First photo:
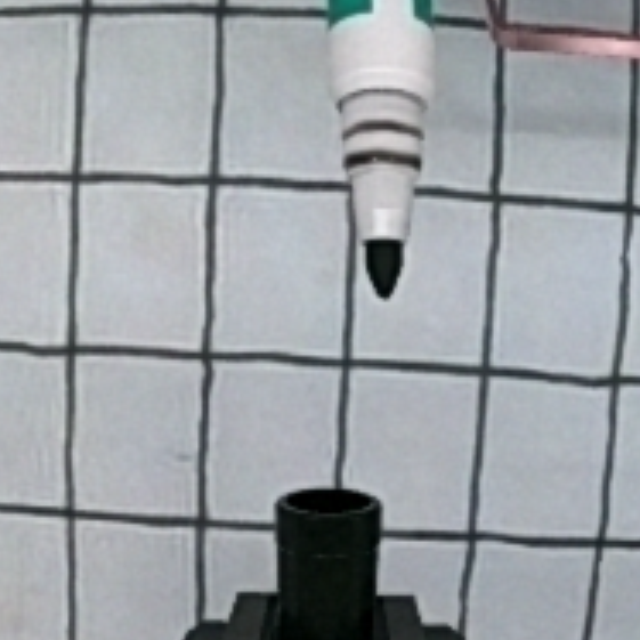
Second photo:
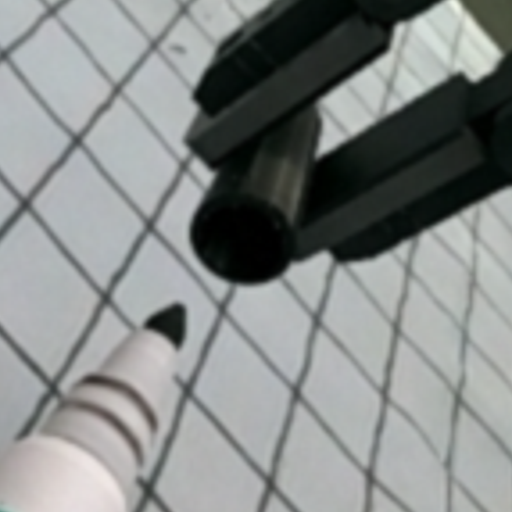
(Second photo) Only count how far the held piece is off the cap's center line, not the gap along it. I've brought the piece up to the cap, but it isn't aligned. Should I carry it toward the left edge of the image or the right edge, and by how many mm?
The right edge, 4.5 mm
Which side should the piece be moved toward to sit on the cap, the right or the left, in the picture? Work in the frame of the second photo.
right
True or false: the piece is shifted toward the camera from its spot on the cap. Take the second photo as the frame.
True
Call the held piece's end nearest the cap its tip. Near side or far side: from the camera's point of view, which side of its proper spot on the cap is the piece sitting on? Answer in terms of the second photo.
Near side
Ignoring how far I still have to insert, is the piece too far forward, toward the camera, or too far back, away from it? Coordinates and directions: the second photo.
It's too far forward.
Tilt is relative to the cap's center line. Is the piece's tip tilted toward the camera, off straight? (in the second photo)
Yes.
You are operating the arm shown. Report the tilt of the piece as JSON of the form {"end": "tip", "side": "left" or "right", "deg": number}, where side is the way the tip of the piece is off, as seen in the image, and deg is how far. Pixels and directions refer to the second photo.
{"end": "tip", "side": "right", "deg": 8}
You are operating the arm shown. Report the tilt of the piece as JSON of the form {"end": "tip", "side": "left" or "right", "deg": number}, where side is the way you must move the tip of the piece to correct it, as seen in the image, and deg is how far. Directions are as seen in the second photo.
{"end": "tip", "side": "left", "deg": 8}
